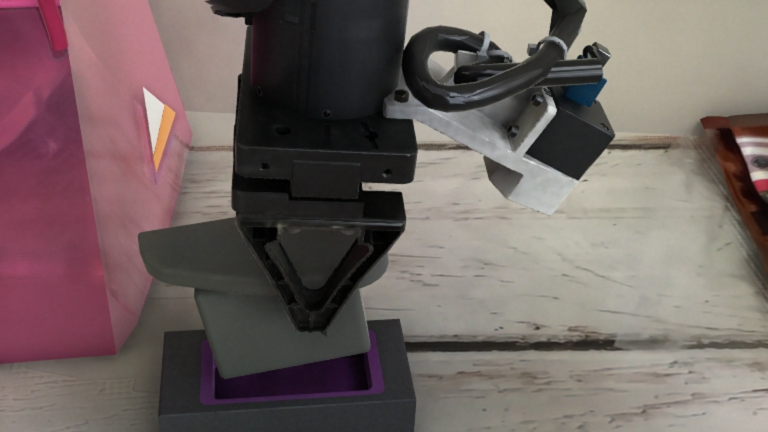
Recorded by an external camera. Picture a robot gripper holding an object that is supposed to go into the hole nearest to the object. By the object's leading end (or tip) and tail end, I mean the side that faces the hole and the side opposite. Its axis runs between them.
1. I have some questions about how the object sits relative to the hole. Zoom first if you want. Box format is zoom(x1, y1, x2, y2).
zoom(160, 92, 500, 432)
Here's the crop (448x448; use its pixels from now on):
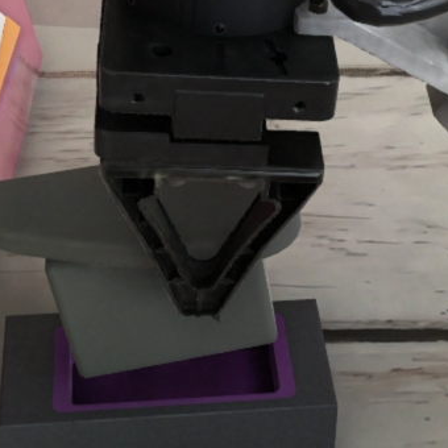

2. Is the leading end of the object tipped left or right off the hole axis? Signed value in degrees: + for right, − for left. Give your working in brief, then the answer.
Leading end at [177, 329]
10 mm back along its center line: [172, 309]
If it were straight, that would be at [177, 308]
The difference has a component of 5.0 px left
At about 2.85 px/mm, that's 5.0 / 2.85 = 1.8 mm
Its tail end leans asin(1.8 / 10) = 10° that way, so its leading end points right
Answer: +10

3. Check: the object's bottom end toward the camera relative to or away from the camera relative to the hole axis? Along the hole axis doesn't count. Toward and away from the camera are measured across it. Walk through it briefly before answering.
Leading end at [177, 329], hole at [172, 360]
Gap along the axis ≈ 11.6 mm
Pushed straight in, it lands at [177, 353]
Its miss has a component of 6.6 px away from the camera
Scale that way ≈ 1.94 px/mm
Offset = 6.6 / 1.94 = 3.4 mm
Answer: Away

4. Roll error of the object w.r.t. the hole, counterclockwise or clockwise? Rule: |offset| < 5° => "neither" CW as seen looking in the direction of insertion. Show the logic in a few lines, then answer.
Across its leading end, its midline runs from [81, 347] to [272, 311]
Matched to the hole, that would run from [81, 347] to [272, 311]
So it's rolled about 0°
Answer: neither

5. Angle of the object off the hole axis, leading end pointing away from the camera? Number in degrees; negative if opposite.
0

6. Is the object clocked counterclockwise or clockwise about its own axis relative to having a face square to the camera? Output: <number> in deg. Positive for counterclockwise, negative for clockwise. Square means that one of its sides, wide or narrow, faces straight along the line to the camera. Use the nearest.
-7

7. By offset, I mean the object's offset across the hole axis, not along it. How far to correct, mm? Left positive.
1.8 mm
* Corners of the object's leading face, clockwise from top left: [82, 315], [267, 280], [278, 344], [81, 381]
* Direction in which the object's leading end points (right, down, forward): [0.14, 0.79, 0.59]
